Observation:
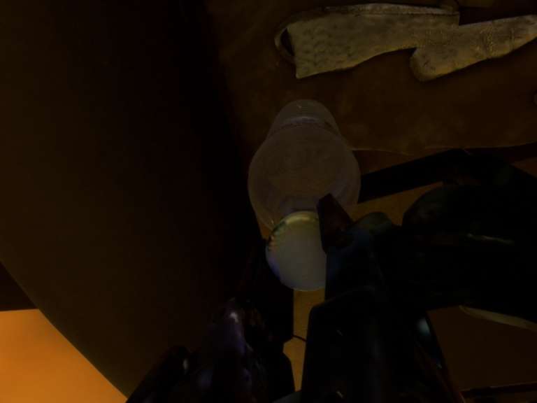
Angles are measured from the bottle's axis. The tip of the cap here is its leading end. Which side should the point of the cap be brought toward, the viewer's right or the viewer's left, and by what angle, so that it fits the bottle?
The viewer's left, 8.3°
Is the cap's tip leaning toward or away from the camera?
It's leaning away from the camera.
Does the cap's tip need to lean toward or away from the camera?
It needs to lean toward the camera.
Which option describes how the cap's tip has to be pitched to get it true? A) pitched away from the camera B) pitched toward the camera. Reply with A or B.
B
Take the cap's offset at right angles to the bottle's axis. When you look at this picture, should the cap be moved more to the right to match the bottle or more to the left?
left
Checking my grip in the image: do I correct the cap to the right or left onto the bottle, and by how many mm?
Left, 1.7 mm
